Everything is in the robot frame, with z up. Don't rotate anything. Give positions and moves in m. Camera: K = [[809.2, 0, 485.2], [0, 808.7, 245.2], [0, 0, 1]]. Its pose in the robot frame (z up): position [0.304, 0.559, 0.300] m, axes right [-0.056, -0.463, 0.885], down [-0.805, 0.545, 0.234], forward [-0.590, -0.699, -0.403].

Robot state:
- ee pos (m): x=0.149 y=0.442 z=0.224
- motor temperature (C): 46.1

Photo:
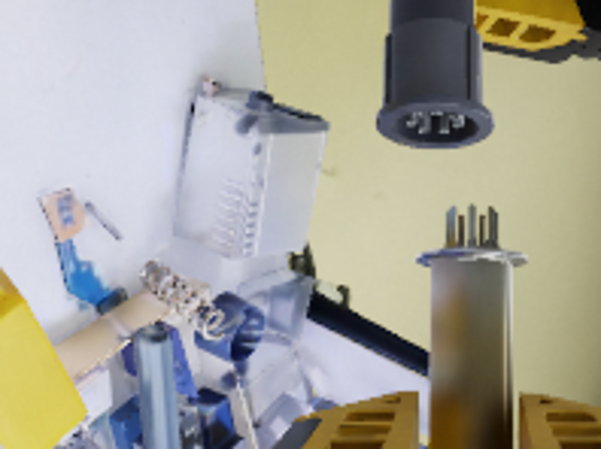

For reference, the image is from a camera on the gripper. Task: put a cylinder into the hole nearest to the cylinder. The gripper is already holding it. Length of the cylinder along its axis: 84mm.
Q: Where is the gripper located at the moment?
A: x=0.149 y=0.442 z=0.224
